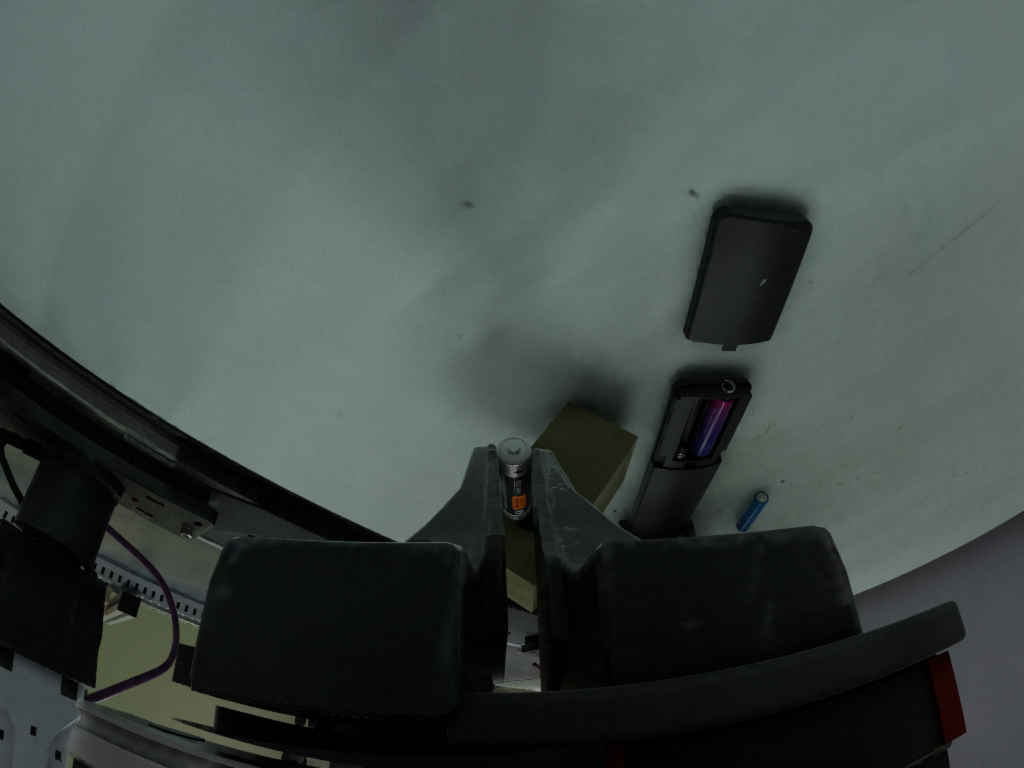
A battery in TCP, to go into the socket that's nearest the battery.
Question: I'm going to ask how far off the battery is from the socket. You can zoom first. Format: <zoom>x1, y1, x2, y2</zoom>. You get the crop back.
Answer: <zoom>450, 420, 570, 540</zoom>
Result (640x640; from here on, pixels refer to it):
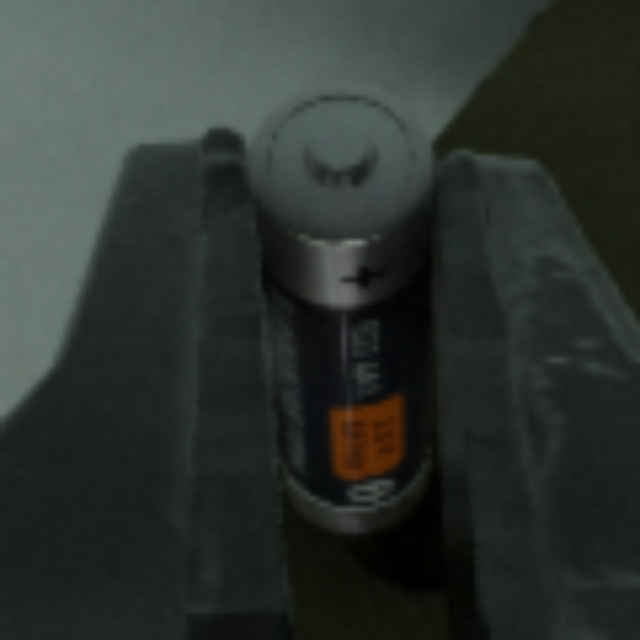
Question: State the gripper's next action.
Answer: Swing the battery's rear end 4° further from the camera, pivoting on its leading end. Move the battery 5 mm to the right. Then slide it straight in.
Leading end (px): (355, 469)
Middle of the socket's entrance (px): (428, 510)
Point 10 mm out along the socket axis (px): (430, 444)
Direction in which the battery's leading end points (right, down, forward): [0.03, 0.61, 0.79]
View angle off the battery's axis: 23°
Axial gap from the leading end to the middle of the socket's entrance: 7 mm
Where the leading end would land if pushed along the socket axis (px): (356, 513)
